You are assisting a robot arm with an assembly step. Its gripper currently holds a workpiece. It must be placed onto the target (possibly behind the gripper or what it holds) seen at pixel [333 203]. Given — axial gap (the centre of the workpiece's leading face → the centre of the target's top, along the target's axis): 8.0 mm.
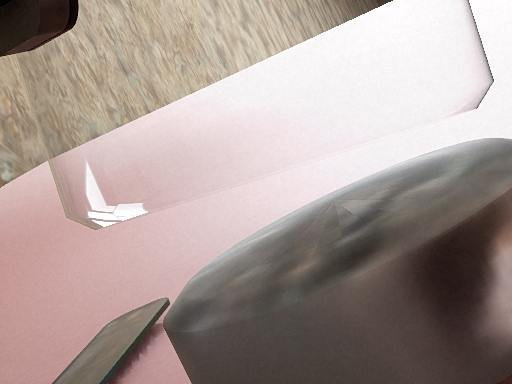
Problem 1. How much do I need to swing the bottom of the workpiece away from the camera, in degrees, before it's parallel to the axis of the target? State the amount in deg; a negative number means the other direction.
6
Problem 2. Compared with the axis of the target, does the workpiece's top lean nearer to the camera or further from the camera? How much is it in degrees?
Further, 6°
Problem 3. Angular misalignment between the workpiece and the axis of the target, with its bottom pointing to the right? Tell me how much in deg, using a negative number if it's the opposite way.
-8
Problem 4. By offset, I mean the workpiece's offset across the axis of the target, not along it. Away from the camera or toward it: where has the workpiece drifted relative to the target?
Away from it
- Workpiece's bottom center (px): x=285, y=169
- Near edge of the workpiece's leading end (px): x=288, y=171
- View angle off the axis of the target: 81°
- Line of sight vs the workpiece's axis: 89°
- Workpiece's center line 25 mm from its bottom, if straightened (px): x=222, y=37
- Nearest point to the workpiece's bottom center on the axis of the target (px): x=313, y=160
